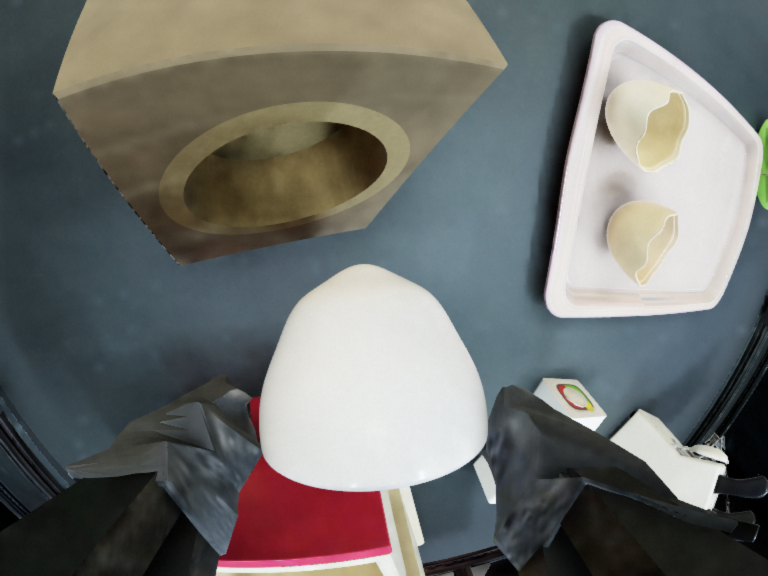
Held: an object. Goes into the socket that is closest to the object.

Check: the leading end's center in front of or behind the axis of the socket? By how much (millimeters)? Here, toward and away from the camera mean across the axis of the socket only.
In front, 2.5 mm
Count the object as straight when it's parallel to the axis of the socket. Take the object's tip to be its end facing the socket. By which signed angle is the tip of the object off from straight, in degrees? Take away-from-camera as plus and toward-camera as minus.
-2°
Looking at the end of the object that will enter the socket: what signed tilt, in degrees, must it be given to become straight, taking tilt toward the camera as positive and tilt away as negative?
-2°
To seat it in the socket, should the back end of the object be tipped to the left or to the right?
right
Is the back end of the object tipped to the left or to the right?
left
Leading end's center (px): x=361, y=264
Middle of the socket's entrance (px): x=286, y=185
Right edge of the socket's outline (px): x=387, y=162
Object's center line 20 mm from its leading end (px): x=370, y=380
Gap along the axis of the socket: 19.3 mm
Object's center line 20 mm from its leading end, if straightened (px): x=393, y=376
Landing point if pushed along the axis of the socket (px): x=335, y=167
